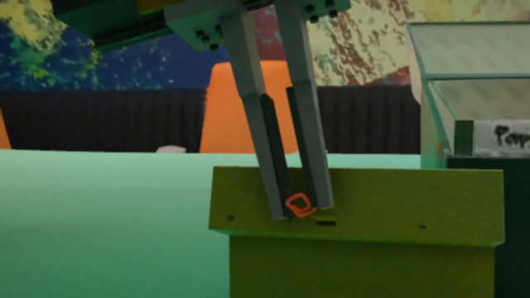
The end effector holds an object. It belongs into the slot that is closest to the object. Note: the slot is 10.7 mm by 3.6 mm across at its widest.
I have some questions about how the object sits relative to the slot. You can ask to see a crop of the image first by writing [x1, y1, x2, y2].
[280, 160, 380, 260]
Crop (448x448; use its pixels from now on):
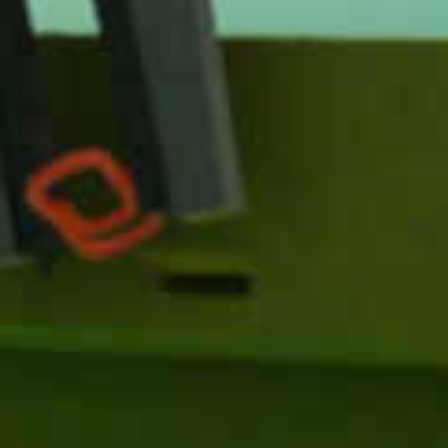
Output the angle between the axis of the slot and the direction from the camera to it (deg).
10
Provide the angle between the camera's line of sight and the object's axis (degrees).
16
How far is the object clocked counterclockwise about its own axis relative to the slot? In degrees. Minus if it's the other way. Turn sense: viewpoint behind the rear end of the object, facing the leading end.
29
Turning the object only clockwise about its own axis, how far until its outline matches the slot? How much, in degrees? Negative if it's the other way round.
29
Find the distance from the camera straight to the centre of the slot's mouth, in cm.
23.6 cm
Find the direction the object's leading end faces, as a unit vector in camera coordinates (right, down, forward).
[0.25, 0.31, 0.92]
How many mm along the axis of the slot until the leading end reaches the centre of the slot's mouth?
Hard to tell when looking along the axis: probably 0 to 18 mm. A look from the side would settle it.
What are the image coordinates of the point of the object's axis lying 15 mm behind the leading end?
(95, 201)
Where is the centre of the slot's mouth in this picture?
(191, 273)
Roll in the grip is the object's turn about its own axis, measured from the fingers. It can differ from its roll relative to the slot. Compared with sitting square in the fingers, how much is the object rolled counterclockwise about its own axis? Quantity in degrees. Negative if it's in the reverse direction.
15
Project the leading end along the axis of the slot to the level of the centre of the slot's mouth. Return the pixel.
(141, 248)
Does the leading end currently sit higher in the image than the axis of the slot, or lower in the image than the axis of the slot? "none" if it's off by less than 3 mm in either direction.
none
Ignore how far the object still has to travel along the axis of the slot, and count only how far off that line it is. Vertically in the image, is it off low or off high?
High
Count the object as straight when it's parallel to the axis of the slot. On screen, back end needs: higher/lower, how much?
Lower, 5°
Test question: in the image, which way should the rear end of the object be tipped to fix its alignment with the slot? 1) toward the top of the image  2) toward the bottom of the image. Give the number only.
2
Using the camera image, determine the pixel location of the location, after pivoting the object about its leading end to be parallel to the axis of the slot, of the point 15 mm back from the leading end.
(98, 218)
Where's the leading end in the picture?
(130, 240)
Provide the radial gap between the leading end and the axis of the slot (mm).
5.0
